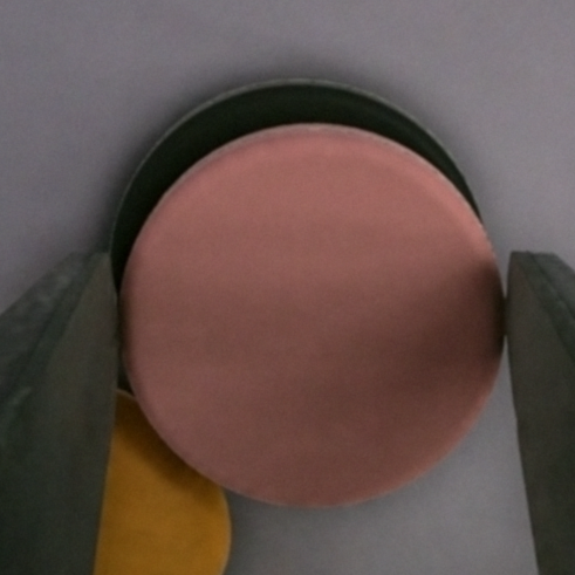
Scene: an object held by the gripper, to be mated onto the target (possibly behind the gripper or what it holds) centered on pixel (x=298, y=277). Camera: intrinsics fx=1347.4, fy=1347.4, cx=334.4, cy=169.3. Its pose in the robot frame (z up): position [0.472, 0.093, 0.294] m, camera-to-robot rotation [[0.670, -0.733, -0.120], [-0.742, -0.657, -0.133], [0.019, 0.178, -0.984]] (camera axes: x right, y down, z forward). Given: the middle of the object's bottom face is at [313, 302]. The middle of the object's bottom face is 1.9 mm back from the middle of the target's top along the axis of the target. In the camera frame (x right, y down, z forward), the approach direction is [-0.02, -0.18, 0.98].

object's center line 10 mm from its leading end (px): [312, 327]
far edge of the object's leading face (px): [312, 473]
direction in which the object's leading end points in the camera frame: [0.00, -0.19, 0.98]
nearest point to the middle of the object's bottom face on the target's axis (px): [298, 281]
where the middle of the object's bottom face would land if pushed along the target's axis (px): [313, 297]
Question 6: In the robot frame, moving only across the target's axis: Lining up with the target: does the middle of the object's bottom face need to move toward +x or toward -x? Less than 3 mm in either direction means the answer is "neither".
neither
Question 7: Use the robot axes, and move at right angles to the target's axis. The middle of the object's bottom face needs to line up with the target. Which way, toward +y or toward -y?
+y
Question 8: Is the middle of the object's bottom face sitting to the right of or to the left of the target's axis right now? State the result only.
right
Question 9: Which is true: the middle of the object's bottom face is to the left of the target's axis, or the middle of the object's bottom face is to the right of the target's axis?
right
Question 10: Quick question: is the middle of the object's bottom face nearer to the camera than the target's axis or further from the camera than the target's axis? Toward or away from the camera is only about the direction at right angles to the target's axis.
further
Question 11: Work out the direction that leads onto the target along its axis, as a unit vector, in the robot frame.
[0.00, 0.00, -1.00]
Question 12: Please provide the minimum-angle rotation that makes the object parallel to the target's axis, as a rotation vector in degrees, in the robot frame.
[1, 1, 0]
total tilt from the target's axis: 1°
